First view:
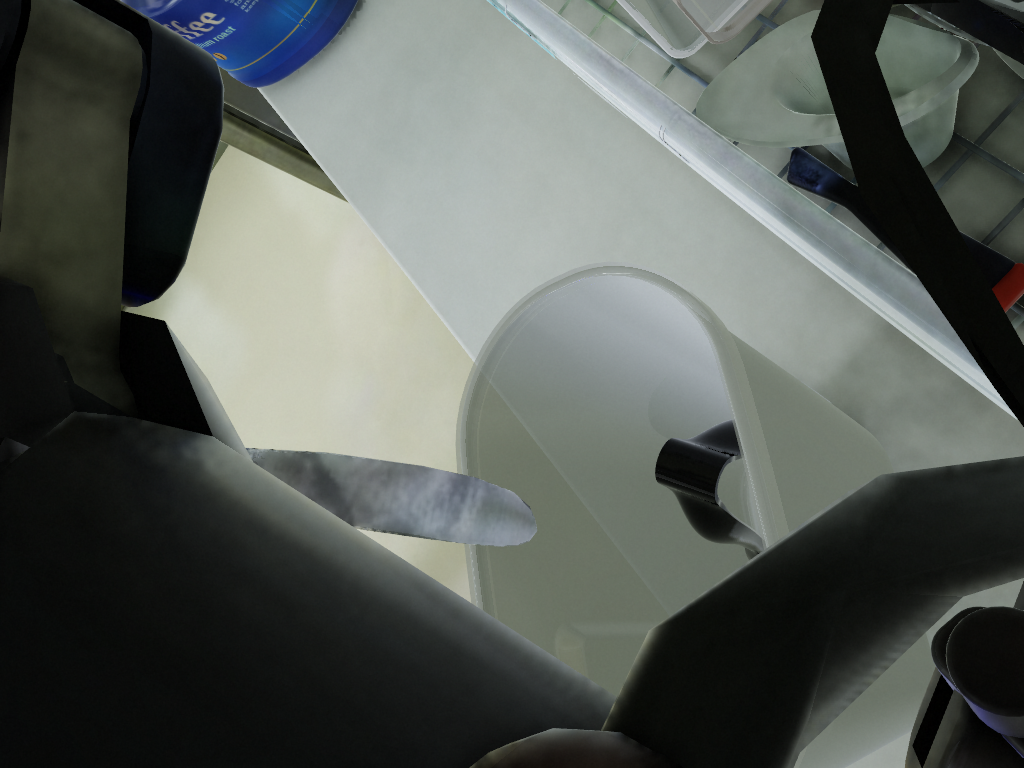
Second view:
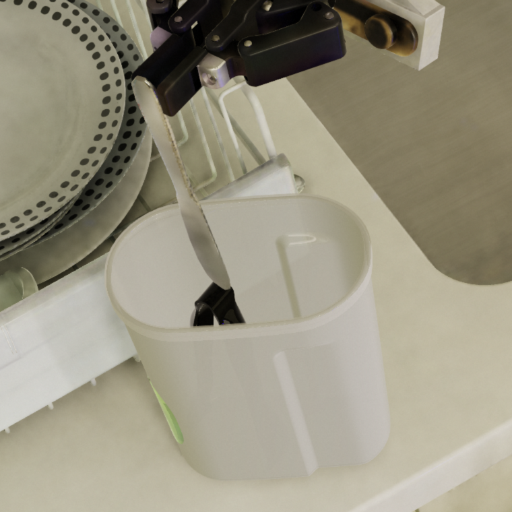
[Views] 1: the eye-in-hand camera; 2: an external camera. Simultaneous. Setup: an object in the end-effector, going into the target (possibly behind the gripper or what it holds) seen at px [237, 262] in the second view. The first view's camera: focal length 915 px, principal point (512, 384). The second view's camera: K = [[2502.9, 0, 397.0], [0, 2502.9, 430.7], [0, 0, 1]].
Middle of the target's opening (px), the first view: (602, 535)
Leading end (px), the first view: (535, 529)
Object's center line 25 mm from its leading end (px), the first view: (477, 520)
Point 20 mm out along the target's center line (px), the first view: (563, 529)
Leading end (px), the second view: (225, 288)
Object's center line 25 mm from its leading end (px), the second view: (216, 267)
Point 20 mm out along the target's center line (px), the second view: (231, 243)
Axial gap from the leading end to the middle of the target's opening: 2.3 mm
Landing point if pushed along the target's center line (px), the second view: (225, 290)
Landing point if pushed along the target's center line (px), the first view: (539, 530)

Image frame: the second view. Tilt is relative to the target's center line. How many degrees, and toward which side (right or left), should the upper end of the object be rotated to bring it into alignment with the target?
3° to the right

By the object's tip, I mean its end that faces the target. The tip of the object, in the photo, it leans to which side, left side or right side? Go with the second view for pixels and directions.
right

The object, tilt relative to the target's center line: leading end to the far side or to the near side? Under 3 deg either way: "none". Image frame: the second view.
Far side

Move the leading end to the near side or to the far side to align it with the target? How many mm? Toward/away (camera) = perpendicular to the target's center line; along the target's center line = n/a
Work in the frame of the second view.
Far side, 18.8 mm

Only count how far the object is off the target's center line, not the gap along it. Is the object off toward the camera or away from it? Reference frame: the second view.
toward

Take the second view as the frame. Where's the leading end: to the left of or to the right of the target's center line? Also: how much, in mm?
Left, 11.8 mm

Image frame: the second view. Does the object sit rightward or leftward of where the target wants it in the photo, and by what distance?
Leftward, 11.8 mm

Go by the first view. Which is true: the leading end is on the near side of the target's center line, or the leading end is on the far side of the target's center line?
Far side

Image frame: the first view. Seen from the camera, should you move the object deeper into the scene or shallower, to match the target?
Shallower
